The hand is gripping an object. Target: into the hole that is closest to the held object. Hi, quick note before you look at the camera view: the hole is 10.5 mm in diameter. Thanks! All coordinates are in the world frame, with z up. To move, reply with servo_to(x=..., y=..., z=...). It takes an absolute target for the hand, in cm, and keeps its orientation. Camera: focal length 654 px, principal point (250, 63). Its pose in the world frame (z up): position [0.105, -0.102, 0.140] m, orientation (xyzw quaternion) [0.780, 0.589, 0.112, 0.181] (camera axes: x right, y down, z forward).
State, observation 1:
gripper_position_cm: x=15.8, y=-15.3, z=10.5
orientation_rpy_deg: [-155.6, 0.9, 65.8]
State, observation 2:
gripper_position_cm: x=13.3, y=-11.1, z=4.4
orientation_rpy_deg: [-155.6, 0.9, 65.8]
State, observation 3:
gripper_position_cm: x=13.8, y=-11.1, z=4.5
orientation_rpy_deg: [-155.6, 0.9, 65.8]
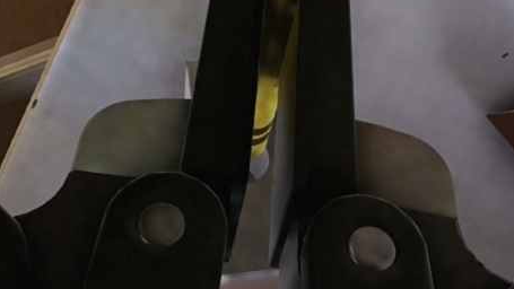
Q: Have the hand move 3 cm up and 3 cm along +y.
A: servo_to(x=13.8, y=-8.1, z=7.5)
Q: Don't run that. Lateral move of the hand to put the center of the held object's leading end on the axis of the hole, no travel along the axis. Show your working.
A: Now at x=13.8, y=-11.1, z=4.5
Move by x=0.2, y=-0.1, z=0.3
x: 13.8 + 0.2 = 14.0
y: -11.1 - 0.1 = -11.2
z: 4.5 + 0.3 = 4.8
=> servo_to(x=14.0, y=-11.2, z=4.8)
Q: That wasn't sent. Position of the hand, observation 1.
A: x=15.8, y=-15.3, z=10.5
